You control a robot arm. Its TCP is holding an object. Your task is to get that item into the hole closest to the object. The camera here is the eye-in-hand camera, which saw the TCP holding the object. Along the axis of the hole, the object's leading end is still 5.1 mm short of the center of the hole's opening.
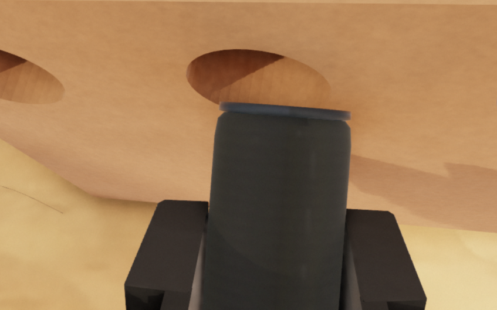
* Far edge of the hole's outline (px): (255, 115)
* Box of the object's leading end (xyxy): [219, 101, 351, 111]
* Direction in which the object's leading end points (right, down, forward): [0.08, -1.00, -0.01]
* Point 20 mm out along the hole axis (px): (238, 208)
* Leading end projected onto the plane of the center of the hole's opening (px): (289, 76)
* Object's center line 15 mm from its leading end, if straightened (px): (271, 204)
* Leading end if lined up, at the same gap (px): (253, 115)
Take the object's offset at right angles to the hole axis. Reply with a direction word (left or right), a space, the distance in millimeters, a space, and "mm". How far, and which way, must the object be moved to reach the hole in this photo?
left 4.5 mm
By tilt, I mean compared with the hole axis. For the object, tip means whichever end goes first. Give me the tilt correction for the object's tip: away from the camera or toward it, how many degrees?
Away from the camera, 23.0°
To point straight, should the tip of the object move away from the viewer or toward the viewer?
away
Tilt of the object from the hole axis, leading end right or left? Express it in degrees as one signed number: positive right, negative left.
-4.3
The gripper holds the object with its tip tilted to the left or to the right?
The tip is tilted to the left.
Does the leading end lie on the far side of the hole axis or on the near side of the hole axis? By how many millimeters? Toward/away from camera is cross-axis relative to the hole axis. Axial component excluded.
5.3 mm to the near side
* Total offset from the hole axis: 7.0 mm
